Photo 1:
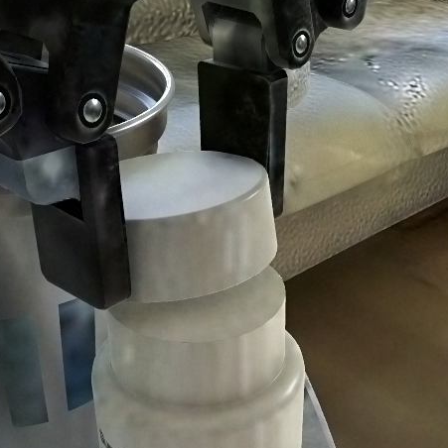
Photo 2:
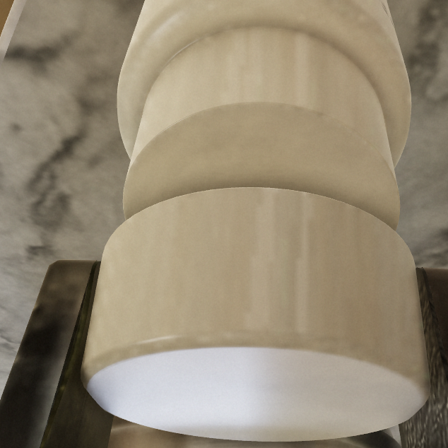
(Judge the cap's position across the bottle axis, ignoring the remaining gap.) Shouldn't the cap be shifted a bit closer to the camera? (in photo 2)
Yes
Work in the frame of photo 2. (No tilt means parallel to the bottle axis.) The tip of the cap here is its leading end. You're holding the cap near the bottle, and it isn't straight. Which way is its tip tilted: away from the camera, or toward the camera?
toward
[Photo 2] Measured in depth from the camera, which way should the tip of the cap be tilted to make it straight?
Away from the camera
